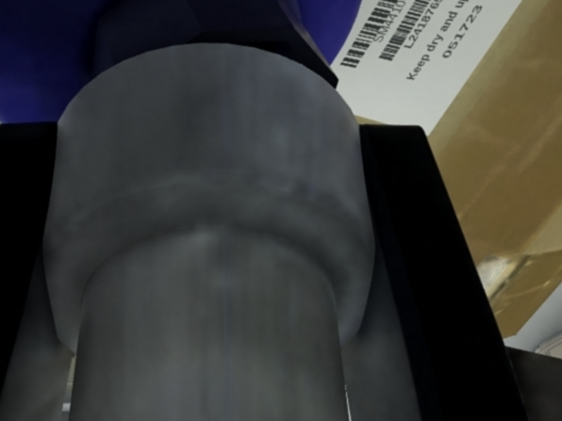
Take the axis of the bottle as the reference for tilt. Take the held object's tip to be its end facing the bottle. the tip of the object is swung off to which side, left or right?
right
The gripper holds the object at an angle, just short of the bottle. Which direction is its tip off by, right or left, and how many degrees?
Right, 16 degrees
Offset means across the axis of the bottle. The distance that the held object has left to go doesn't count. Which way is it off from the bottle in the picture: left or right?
Left
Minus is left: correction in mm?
3.3 mm
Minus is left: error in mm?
-3.3 mm
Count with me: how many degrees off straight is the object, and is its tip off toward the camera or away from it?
5 degrees, away from the camera.
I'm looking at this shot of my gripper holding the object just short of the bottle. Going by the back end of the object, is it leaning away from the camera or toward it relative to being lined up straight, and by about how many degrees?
Toward the camera, 5°
